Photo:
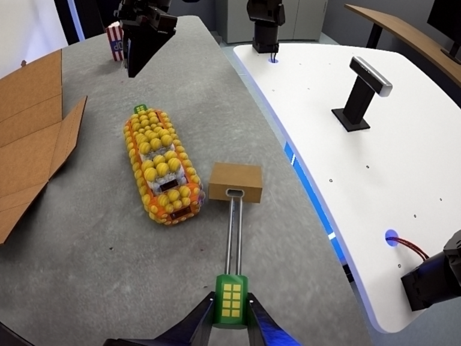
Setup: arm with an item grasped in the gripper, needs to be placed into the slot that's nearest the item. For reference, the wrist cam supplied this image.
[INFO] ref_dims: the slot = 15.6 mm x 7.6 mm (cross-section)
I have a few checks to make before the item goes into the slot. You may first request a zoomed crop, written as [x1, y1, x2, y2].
[180, 150, 280, 250]
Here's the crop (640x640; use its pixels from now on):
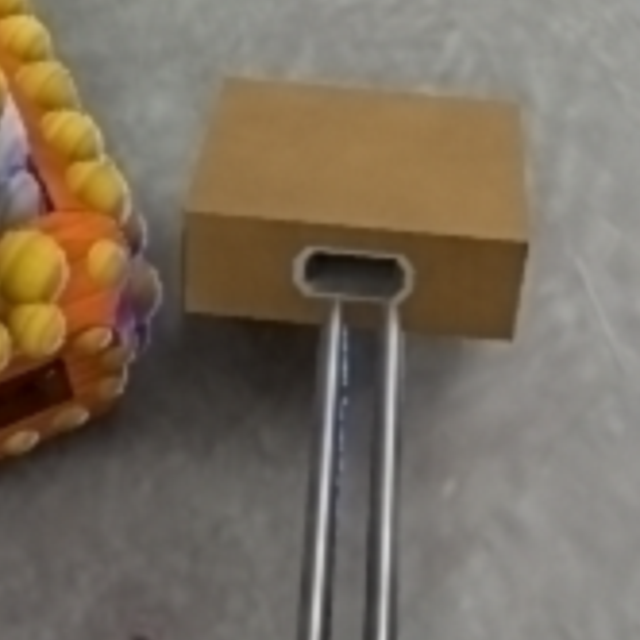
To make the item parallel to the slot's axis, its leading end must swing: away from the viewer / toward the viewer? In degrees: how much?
9.9° away
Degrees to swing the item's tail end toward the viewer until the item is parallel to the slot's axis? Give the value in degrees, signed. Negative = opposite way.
9.9
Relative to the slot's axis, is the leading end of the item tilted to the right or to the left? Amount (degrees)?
2.5° left
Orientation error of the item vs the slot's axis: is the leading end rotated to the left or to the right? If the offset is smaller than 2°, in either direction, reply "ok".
Left
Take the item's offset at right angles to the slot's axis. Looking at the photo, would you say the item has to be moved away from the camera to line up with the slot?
Yes
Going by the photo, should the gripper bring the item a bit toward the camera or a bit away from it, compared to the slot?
A bit away from the camera, 4 mm.
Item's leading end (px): [363, 303]
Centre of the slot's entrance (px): [353, 275]
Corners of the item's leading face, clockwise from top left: [328, 295], [398, 299], [397, 310], [327, 306]
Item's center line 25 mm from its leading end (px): [356, 435]
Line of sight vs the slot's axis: 33.9°
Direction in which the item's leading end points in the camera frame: [0.05, -0.63, 0.78]
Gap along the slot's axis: 13 mm
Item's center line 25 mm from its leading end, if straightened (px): [351, 411]
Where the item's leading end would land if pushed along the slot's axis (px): [368, 255]
